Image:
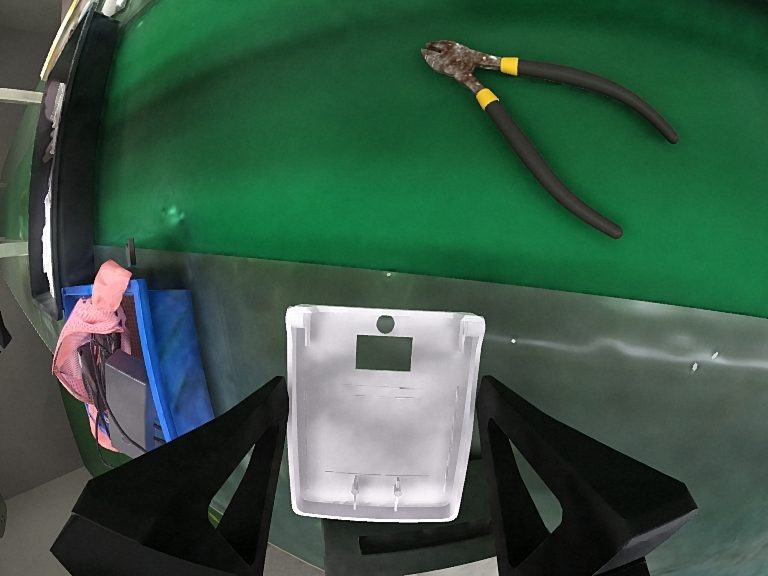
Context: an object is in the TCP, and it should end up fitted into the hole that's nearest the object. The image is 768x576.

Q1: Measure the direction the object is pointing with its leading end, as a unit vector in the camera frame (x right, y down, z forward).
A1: [-0.05, 1.00, 0.06]

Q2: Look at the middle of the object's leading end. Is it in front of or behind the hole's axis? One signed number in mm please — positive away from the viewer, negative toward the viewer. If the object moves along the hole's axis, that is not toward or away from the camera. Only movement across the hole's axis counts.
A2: -11.6

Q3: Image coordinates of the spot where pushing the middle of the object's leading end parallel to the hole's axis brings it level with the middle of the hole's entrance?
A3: (372, 547)

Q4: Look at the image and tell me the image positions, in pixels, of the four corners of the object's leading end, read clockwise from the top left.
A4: (299, 501), (450, 507), (454, 521), (294, 514)

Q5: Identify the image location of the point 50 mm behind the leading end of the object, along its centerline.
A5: (380, 411)

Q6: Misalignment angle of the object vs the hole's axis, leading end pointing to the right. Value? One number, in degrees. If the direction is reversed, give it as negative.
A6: 1

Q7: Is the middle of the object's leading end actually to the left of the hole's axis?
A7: yes

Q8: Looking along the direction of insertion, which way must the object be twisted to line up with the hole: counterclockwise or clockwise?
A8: counterclockwise

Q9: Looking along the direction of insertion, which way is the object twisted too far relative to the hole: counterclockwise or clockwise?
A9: clockwise

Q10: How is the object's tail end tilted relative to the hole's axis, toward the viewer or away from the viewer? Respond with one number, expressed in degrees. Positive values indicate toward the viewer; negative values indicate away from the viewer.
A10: -6

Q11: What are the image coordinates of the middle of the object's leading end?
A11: (374, 514)

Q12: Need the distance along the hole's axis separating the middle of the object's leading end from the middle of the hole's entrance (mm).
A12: 24.3 mm

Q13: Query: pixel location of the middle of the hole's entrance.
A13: (432, 537)

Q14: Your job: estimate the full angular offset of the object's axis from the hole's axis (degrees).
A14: 6°
